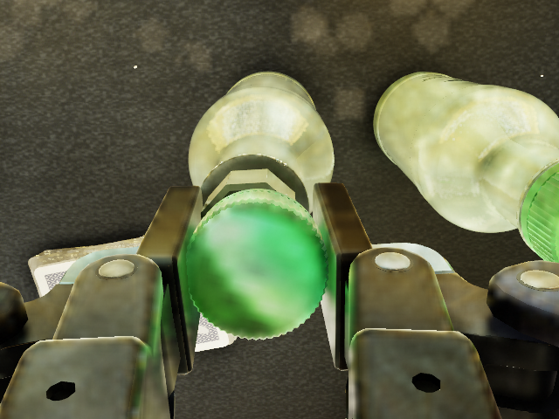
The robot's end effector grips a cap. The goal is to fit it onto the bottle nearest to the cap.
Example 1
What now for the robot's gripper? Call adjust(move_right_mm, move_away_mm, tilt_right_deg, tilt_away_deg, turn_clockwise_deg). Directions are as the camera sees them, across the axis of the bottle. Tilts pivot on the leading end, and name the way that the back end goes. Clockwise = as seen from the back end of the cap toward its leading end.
adjust(-2.4, -3.4, 0, 9, 0)
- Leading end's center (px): (258, 252)
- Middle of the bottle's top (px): (249, 229)
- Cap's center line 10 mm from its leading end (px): (257, 264)
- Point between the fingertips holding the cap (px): (258, 222)
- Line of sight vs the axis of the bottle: 20°
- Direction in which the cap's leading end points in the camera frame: [-0.02, -0.15, 0.99]
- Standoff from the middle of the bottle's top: 3.5 mm
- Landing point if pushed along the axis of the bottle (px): (259, 246)
